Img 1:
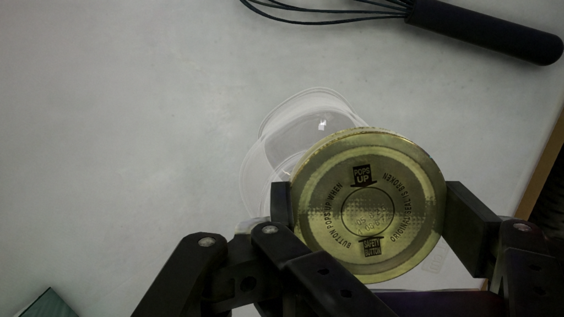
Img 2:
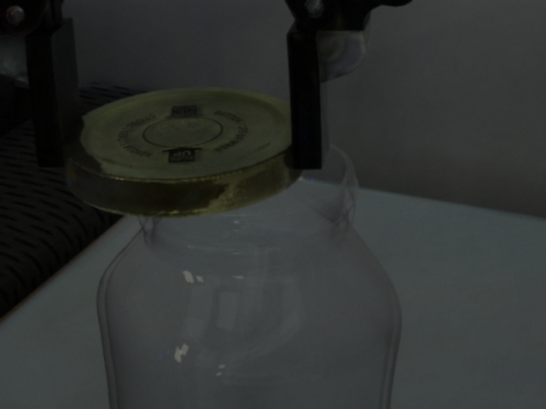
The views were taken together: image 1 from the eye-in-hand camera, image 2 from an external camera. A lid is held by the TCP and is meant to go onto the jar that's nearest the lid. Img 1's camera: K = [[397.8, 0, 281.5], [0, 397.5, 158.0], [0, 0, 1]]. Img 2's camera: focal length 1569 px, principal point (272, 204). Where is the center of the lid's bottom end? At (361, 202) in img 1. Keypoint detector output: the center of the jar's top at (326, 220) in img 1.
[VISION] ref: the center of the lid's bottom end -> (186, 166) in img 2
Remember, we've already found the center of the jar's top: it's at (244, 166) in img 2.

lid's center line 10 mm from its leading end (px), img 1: (366, 211)
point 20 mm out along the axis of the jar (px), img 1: (330, 241)
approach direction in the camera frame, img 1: [0.04, -0.26, 0.97]
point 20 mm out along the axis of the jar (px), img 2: (244, 99)
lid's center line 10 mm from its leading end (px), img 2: (183, 132)
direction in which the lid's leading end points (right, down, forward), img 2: [0.06, 0.90, 0.42]
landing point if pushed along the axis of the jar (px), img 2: (187, 178)
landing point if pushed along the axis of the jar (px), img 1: (360, 199)
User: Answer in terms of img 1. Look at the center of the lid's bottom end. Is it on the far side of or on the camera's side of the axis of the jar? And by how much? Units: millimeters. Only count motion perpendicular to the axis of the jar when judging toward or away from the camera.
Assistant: 6 mm to the camera's side
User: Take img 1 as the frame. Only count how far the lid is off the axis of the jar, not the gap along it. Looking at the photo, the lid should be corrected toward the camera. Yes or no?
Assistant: No
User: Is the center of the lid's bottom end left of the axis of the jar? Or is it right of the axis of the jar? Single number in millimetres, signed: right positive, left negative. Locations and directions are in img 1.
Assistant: 17
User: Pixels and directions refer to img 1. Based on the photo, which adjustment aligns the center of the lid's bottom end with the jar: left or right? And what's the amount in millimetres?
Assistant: 17 mm left
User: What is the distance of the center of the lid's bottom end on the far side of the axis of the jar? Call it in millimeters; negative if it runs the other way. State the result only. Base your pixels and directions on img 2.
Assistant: -7
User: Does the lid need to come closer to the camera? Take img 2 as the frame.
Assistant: No.
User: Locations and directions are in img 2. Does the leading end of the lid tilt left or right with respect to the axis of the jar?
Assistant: right
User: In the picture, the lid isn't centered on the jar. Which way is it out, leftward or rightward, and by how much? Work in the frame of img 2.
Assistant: Leftward, 16 mm
